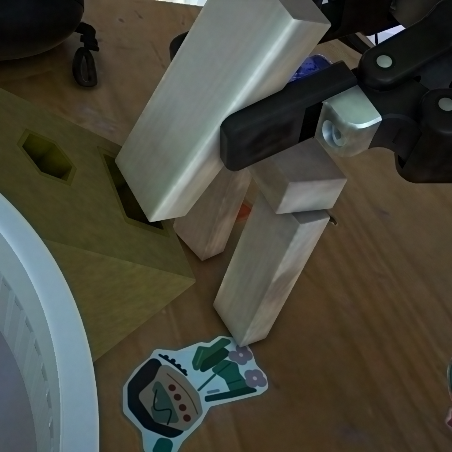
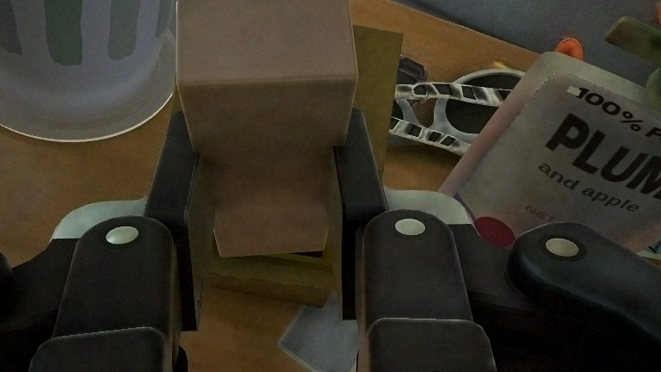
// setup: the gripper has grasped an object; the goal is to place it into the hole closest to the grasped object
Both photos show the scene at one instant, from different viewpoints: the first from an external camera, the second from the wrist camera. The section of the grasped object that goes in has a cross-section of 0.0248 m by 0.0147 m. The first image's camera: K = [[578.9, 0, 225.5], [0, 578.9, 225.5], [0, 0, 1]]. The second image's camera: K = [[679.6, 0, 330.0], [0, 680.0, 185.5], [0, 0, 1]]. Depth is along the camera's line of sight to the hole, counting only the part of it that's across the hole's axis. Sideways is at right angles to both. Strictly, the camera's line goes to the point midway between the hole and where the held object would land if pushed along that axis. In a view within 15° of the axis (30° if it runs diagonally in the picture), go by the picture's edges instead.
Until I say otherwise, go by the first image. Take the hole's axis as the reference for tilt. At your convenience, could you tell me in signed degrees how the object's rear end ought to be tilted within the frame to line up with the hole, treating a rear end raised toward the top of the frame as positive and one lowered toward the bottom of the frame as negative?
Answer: -10.7°
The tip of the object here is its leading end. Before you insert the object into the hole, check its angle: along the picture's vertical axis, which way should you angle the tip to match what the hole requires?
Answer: Up
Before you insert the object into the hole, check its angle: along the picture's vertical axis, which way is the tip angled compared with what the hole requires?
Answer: Down
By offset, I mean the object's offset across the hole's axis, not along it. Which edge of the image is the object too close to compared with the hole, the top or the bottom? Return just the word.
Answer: bottom
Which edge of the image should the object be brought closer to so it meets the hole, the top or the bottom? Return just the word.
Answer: top
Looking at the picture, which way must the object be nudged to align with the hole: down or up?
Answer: Up
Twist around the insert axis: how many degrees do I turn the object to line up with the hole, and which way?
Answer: 12.3°, clockwise
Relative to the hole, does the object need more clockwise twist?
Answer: Yes.
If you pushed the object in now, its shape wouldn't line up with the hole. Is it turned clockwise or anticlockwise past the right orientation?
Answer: It's turned anticlockwise past it.
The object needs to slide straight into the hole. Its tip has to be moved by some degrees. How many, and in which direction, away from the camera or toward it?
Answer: 18.5 degrees, toward the camera.
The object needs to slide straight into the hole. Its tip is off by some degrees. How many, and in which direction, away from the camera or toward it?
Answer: 18.5 degrees, away from the camera.
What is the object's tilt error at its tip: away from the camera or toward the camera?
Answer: The tip is off by 18.5° away from the camera.
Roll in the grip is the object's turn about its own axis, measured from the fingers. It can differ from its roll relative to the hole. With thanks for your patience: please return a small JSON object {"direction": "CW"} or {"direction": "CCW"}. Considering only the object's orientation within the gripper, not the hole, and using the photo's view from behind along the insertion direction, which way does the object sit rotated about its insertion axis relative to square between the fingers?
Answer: {"direction": "CCW"}
